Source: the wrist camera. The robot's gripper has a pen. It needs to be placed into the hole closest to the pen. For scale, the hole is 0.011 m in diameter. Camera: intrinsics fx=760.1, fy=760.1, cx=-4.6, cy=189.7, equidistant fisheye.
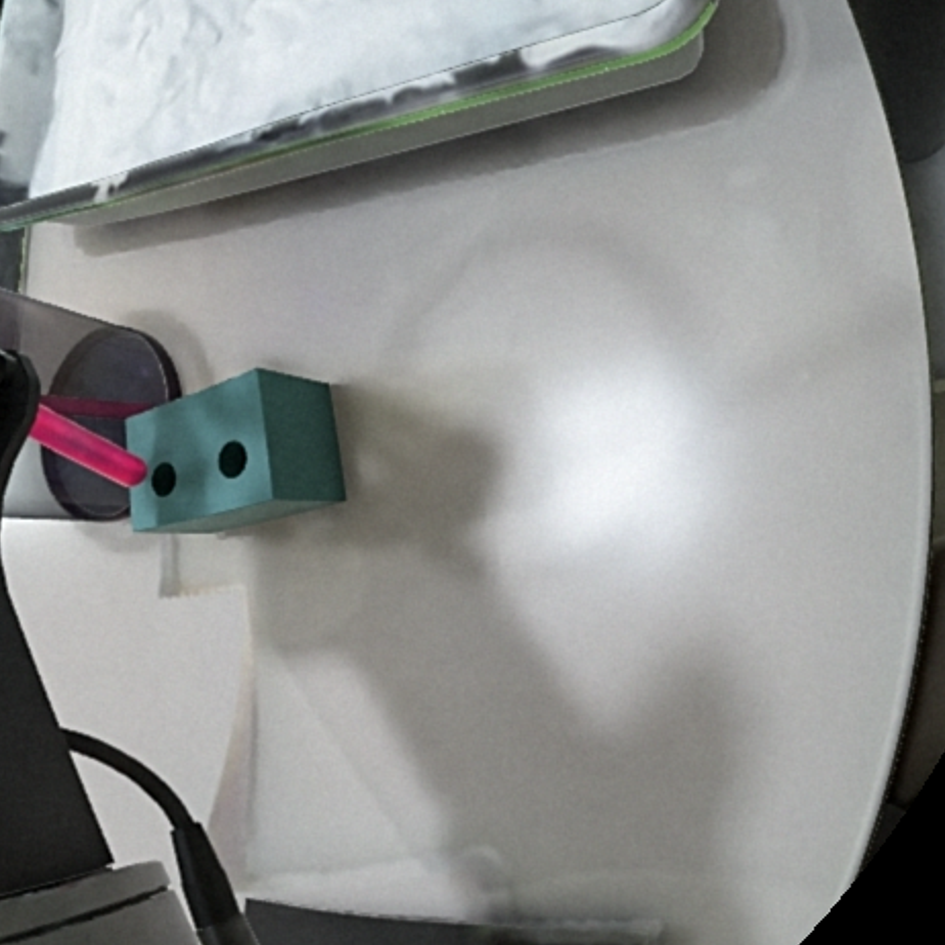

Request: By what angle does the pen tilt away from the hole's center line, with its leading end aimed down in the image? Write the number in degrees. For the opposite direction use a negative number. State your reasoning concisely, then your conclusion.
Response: Leading end at x=139, y=475
30 mm back along its center line: x=61, y=435
If it were straight, that would be at x=61, y=466
The difference has a component of 31.5 px up in the image
At about 3.49 px/mm, that's 31.5 / 3.49 = 9.0 mm
Its tail end leans asin(9.0 / 30) = 17° that way, so its leading end points down in the image
So: +17

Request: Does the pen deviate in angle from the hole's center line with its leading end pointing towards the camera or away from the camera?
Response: Towards

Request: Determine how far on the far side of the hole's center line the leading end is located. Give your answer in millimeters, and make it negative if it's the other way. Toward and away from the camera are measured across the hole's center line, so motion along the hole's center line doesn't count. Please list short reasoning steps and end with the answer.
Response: Leading end at x=139, y=475, hole at x=163, y=479
Gap along the axis ≈ 7.4 mm
Pushed straight in, it lands at x=157, y=476
Its miss has a component of 6.7 px away from the camera
Scale that way ≈ 2.26 px/mm
Offset = 6.7 / 2.26 = 3.0 mm
So: +3.0

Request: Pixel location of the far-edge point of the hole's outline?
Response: x=151, y=478

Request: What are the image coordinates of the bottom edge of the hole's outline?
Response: x=161, y=497

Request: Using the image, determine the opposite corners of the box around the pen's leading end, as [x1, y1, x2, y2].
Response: [129, 461, 149, 488]

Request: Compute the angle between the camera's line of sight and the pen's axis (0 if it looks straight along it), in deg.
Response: 57°

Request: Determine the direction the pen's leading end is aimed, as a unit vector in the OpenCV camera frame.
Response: [0.82, 0.53, 0.23]

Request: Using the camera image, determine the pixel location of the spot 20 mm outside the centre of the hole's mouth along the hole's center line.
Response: x=114, y=475

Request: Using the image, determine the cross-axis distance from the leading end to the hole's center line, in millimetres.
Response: 3.0 mm
